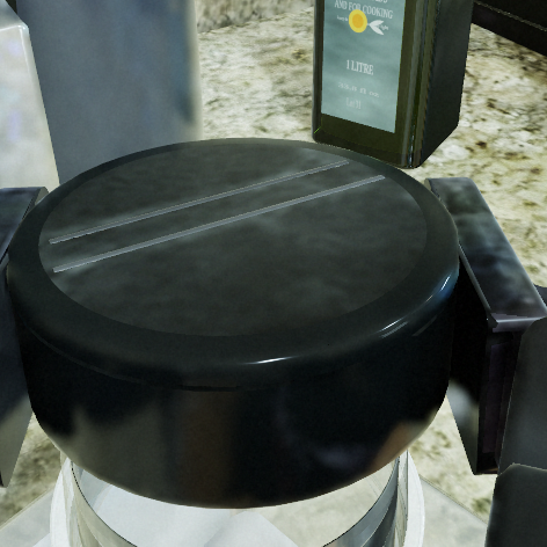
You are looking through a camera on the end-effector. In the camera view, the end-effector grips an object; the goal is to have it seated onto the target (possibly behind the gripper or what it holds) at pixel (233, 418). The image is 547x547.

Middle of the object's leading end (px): x=238, y=348
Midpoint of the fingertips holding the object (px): x=237, y=227
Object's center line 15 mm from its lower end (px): x=234, y=251
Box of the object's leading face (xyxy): [28, 243, 449, 513]
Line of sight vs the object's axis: 52 degrees
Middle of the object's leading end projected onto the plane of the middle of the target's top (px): x=241, y=417

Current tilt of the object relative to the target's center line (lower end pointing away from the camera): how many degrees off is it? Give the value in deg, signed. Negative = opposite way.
-6

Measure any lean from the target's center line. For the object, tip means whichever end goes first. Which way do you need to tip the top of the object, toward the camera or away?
toward
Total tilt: 6 degrees
